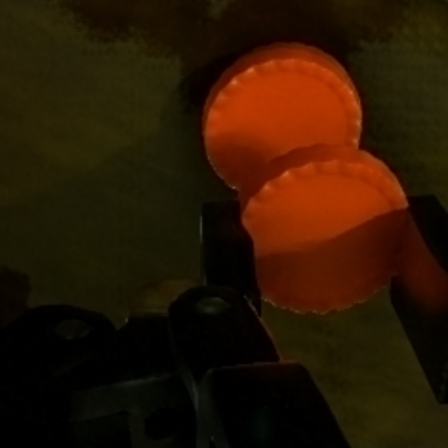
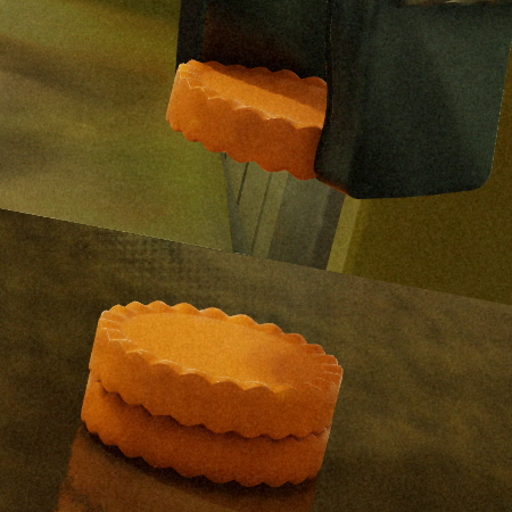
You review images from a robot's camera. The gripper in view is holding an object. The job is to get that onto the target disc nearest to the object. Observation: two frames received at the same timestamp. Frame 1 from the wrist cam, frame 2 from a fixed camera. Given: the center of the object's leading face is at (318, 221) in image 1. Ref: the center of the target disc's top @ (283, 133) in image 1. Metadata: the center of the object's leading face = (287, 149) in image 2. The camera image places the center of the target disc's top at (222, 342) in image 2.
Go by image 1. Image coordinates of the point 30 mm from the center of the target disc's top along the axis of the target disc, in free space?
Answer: (305, 209)
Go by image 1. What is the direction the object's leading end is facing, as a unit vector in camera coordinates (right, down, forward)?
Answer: [0.00, -0.35, 0.94]
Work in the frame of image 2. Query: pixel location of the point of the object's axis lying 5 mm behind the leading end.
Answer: (296, 111)
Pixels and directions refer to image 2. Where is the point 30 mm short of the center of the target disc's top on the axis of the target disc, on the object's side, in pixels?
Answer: (274, 117)
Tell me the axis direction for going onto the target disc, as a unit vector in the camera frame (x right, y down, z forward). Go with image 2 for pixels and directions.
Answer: [-0.22, 0.93, 0.28]
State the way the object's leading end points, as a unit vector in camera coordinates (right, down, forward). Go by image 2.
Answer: [-0.24, 0.93, 0.28]
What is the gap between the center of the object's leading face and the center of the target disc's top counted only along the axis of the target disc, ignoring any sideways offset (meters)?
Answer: 0.025
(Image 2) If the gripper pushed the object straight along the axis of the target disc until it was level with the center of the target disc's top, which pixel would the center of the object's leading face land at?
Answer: (243, 335)
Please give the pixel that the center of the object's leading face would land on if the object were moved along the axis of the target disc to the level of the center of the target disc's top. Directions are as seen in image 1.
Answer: (299, 157)
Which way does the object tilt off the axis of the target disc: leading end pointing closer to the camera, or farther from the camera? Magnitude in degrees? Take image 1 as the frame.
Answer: 1° closer
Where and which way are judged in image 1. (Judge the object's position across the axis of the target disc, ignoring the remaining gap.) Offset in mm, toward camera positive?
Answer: -6 mm
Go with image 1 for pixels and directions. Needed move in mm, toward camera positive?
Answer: 6 mm
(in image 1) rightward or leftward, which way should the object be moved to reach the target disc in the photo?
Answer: leftward
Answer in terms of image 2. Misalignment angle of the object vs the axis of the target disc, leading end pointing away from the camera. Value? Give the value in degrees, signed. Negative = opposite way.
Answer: 0
